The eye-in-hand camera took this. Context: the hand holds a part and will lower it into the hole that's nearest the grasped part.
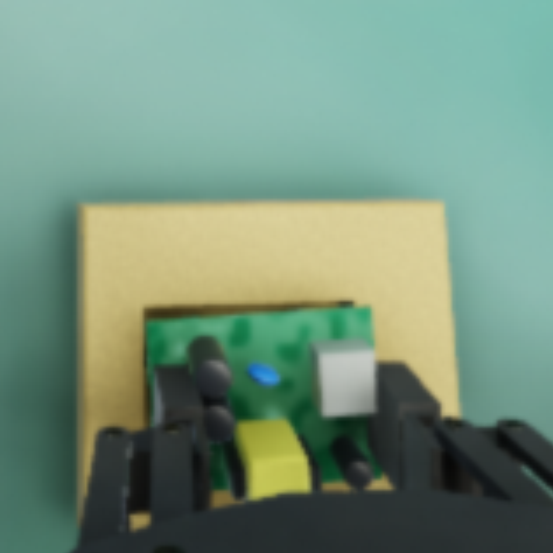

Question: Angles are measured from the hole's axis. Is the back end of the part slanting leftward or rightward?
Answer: It slants leftward.
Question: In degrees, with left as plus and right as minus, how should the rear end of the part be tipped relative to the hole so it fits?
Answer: -5.6°
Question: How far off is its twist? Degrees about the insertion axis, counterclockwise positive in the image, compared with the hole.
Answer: +3.8
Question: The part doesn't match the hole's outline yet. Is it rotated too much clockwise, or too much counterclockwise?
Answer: It's rotated too much counterclockwise.
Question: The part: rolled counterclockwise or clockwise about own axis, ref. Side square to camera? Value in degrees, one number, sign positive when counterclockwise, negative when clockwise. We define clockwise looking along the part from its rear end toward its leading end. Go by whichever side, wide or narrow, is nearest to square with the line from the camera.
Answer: -21.5
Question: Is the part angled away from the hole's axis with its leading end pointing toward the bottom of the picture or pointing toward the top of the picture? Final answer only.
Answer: Up
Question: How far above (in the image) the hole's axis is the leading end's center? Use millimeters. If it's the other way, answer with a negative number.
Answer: 0.5
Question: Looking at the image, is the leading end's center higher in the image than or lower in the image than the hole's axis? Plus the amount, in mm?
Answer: 0.5 mm higher
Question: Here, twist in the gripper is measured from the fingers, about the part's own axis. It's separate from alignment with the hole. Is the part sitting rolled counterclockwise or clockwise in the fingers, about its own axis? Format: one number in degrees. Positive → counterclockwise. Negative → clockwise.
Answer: 2.9
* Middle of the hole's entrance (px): [253, 391]
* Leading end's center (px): [263, 398]
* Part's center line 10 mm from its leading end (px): [273, 420]
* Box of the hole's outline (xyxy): [143, 300, 364, 488]
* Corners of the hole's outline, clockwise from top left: [143, 306], [354, 300], [364, 476], [145, 488]
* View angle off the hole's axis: 21.0°
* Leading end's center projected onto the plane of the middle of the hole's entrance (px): [252, 389]
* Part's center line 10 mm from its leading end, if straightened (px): [278, 411]
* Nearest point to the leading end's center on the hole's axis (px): [264, 400]
